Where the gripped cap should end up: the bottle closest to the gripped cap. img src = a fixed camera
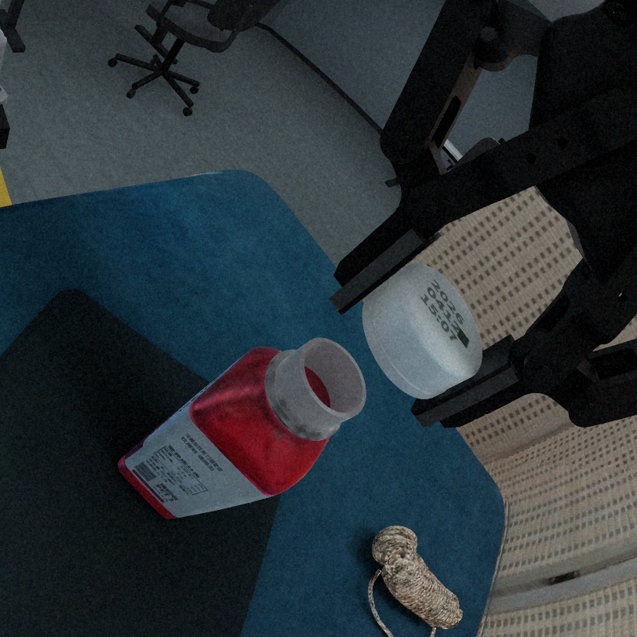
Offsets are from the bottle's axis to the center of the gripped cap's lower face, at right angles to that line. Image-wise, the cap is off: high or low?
Low

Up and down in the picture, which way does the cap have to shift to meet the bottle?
Up

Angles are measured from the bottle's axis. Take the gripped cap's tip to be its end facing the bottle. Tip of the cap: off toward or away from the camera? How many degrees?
Away, 5°

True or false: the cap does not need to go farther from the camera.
False

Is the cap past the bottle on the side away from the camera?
No

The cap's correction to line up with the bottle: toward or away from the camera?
Away
